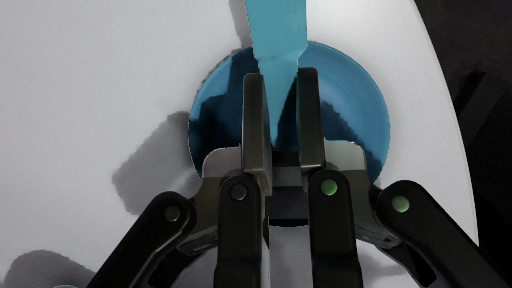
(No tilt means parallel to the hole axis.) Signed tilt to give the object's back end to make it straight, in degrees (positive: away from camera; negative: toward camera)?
+4°
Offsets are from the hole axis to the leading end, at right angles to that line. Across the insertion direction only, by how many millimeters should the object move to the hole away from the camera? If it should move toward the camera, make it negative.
+3.2 mm
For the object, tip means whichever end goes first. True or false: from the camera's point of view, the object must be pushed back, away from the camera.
True
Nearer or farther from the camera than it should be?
nearer
